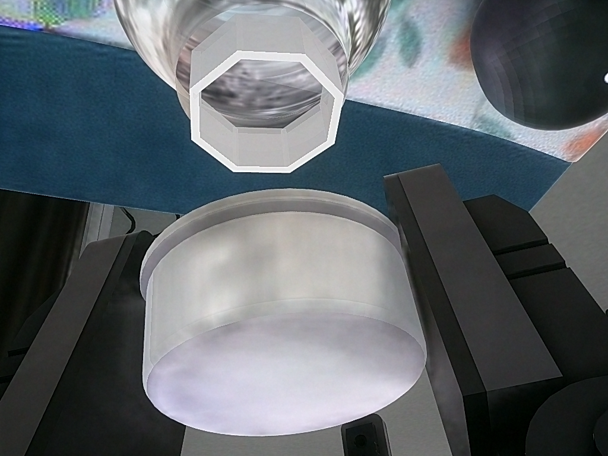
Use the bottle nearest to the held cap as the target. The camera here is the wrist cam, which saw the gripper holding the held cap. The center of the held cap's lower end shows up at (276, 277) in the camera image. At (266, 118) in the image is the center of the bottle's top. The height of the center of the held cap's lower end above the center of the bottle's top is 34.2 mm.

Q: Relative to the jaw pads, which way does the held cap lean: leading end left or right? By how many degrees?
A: 0°
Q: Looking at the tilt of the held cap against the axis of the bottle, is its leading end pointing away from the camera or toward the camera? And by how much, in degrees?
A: 3° toward
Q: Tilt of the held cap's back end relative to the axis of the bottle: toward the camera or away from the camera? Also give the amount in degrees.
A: 3° away
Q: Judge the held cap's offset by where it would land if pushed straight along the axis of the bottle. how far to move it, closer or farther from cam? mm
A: farther, 3 mm
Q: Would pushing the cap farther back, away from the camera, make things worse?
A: No
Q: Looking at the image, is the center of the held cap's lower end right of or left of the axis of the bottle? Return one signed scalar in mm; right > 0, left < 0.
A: 0
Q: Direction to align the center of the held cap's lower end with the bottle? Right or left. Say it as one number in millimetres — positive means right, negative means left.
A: 0
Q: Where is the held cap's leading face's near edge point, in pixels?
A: (268, 187)
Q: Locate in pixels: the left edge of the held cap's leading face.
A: (143, 290)
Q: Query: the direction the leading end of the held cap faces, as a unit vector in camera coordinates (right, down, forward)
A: [-0.11, -0.77, 0.62]
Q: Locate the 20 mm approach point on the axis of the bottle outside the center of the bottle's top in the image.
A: (274, 207)
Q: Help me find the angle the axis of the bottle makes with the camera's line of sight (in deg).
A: 38
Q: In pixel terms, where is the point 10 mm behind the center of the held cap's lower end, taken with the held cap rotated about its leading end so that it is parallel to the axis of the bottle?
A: (282, 351)
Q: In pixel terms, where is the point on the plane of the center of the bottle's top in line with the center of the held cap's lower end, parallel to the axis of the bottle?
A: (261, 103)
